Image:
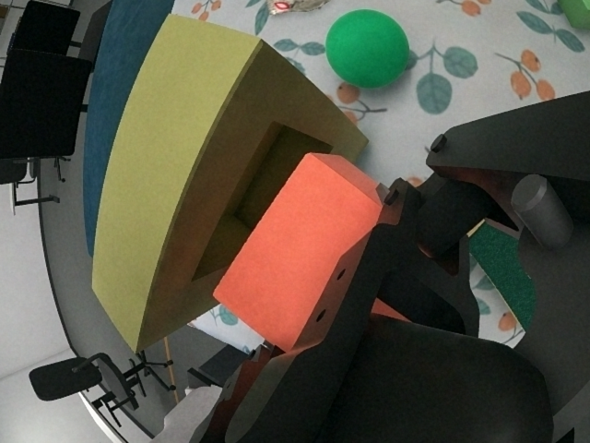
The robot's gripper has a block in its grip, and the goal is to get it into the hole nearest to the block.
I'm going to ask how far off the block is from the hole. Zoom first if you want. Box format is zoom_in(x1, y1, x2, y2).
zoom_in(80, 93, 430, 443)
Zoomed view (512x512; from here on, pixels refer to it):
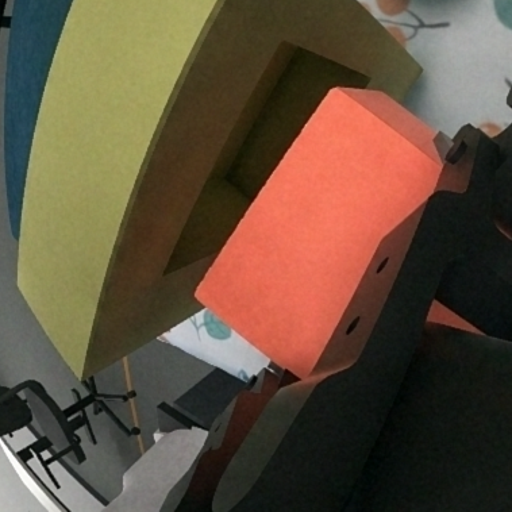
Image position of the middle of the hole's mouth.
(278, 163)
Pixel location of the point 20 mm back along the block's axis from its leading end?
(346, 218)
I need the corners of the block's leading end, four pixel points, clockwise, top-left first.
(332, 84), (379, 89), (280, 223), (191, 295)
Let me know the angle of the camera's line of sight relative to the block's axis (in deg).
81
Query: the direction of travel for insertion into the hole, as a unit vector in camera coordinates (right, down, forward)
[-0.75, -0.61, 0.24]
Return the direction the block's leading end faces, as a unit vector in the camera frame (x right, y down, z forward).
[-0.77, -0.63, 0.10]
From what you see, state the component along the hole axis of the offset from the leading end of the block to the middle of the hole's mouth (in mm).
6.5
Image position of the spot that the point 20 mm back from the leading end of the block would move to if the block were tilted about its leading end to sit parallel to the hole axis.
(345, 218)
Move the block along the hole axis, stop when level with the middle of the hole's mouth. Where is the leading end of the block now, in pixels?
(282, 166)
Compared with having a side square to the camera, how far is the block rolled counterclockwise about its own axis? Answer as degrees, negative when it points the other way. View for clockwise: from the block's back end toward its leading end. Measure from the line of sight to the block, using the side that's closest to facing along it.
23
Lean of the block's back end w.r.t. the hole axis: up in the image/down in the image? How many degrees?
0 degrees
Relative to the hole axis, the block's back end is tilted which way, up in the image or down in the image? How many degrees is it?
0 degrees
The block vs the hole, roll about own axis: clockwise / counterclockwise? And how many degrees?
0 degrees
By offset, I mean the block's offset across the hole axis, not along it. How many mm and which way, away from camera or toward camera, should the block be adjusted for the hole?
4.4 mm toward the camera.
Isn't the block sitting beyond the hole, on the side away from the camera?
Yes
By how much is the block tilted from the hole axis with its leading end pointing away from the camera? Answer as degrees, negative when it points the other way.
-8
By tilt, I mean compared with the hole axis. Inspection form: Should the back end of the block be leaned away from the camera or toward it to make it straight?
The back end should be leaned 8° toward the camera.
